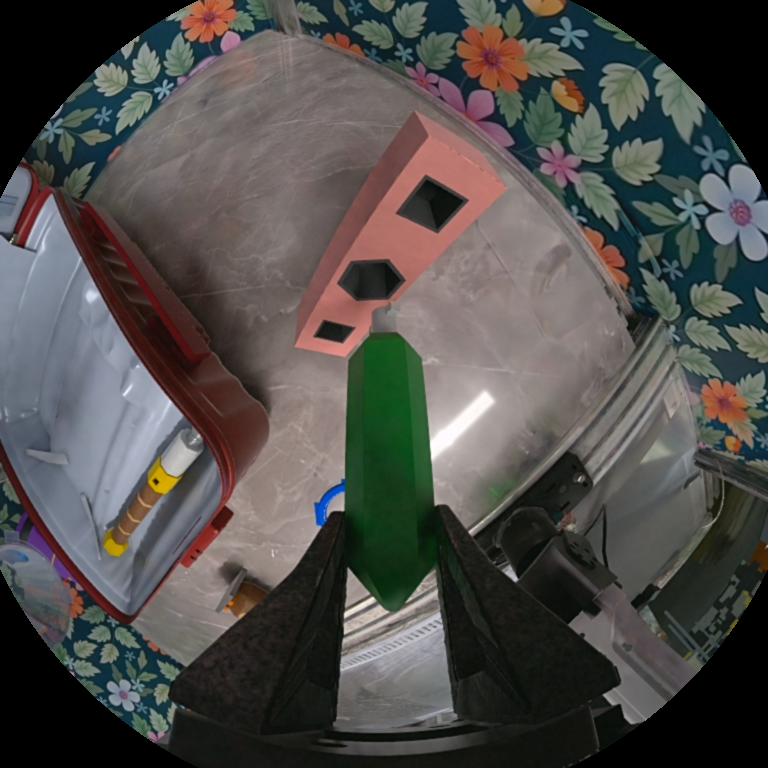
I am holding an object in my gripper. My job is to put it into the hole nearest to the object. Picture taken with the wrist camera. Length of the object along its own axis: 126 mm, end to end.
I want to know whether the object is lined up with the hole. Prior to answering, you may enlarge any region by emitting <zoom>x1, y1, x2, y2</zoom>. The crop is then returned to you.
<zoom>190, 160, 590, 560</zoom>
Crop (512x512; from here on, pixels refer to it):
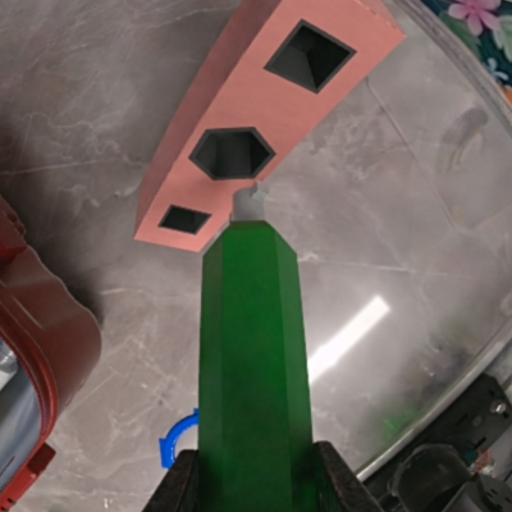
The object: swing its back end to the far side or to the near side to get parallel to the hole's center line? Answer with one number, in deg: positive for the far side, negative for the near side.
5.9
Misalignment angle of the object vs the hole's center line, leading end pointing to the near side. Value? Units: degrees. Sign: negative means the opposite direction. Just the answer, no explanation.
-5.9
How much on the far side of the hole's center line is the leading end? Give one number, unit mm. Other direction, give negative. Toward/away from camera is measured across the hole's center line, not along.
-2.1
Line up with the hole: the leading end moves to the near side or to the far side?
Far side
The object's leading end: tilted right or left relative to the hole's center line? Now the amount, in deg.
1.2° right
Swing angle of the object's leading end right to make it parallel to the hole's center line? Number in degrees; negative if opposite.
-1.2
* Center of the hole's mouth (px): [232, 155]
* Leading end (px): [247, 197]
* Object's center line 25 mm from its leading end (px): [249, 251]
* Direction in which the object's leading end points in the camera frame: [-0.02, -0.88, 0.48]
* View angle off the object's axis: 47.5°
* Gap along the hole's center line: 24.3 mm
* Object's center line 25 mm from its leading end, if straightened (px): [251, 255]
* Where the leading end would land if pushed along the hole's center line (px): [245, 151]
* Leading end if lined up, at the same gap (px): [233, 201]
